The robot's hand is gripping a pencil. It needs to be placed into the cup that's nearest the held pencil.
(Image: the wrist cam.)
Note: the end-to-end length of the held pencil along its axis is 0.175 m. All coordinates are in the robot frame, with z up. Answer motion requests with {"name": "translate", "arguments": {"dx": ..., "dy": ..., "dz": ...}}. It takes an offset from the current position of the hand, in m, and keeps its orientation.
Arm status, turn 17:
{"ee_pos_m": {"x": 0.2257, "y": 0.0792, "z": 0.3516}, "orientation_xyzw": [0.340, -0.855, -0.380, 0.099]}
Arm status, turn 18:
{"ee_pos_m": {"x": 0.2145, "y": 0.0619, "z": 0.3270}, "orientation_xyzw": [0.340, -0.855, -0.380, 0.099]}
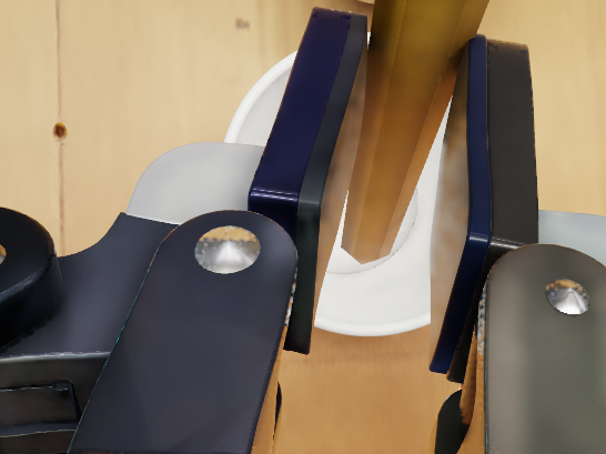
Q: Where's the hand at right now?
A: {"x": 0.2145, "y": 0.0619, "z": 0.3270}
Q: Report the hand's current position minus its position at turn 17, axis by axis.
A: {"x": -0.0112, "y": -0.0173, "z": -0.0246}
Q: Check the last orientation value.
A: [0.340, -0.855, -0.380, 0.099]
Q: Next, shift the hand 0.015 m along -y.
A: {"name": "translate", "arguments": {"dx": 0.0000, "dy": -0.0150, "dz": 0.0000}}
